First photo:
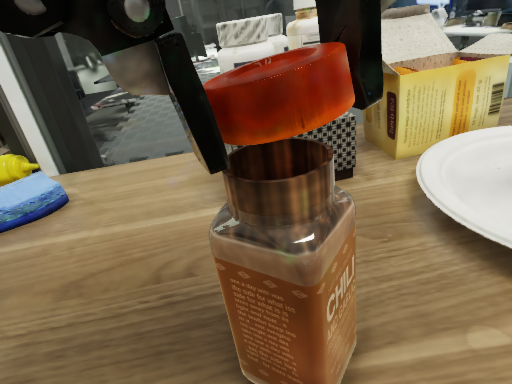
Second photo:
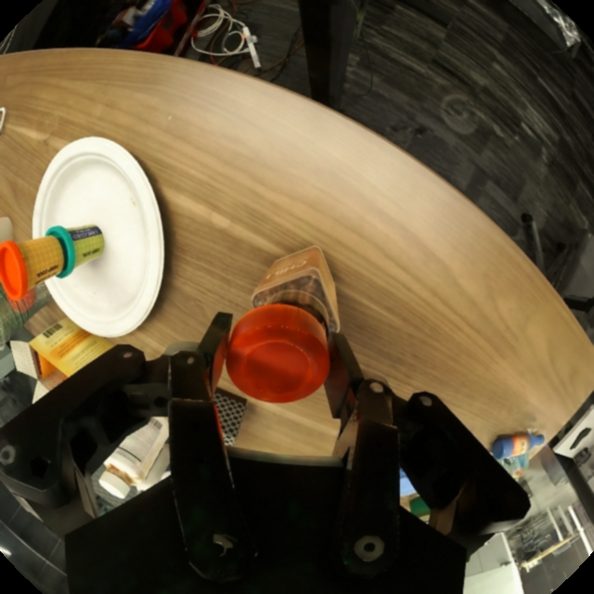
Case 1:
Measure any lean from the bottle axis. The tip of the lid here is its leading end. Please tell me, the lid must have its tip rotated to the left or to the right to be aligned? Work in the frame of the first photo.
To the left.

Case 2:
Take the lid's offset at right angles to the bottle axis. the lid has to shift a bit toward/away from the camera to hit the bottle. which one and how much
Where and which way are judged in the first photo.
toward, 2.7 mm

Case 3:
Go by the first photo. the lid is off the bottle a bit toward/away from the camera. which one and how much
away, 2.7 mm

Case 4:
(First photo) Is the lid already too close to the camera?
No

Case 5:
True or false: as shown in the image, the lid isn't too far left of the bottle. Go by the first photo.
True
